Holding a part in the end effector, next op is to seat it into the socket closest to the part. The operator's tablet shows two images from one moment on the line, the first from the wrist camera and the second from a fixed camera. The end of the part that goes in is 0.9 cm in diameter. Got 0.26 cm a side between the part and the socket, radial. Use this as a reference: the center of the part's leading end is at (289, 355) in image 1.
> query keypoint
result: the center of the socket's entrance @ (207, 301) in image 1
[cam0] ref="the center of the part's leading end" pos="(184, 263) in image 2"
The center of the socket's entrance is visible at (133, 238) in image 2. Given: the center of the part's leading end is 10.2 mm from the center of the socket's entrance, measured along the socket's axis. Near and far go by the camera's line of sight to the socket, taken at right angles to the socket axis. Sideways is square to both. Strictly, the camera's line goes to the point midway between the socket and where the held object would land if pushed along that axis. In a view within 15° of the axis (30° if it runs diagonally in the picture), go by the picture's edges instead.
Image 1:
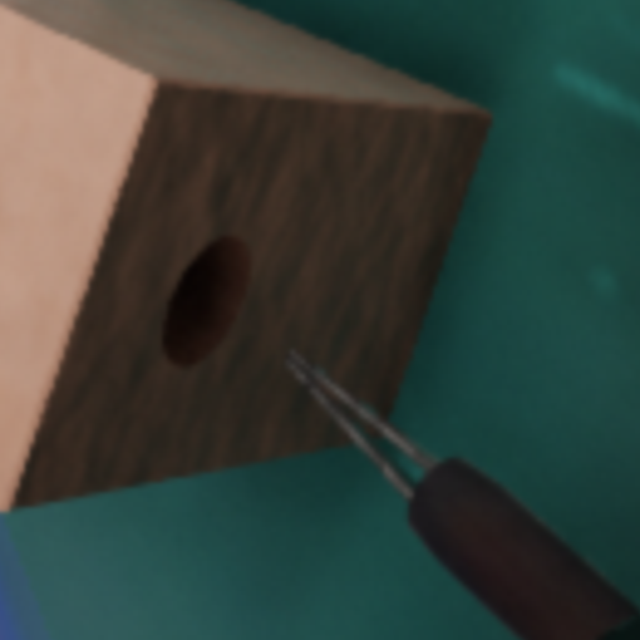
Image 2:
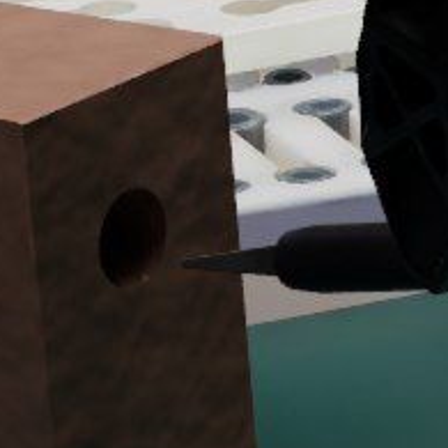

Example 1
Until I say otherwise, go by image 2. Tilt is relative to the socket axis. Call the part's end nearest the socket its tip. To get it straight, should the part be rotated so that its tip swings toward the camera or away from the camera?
Toward the camera
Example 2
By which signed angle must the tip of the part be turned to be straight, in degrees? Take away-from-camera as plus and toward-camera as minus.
-13°
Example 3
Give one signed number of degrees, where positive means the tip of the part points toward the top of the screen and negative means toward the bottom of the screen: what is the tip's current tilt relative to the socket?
-9
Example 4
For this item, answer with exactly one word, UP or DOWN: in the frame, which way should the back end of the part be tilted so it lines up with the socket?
DOWN
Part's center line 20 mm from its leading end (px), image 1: (418, 475)
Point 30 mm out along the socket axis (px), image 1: (452, 432)
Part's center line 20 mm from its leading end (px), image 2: (281, 260)
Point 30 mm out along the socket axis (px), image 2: (305, 272)
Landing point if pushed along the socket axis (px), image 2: (127, 251)
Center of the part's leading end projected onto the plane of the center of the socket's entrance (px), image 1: (211, 313)
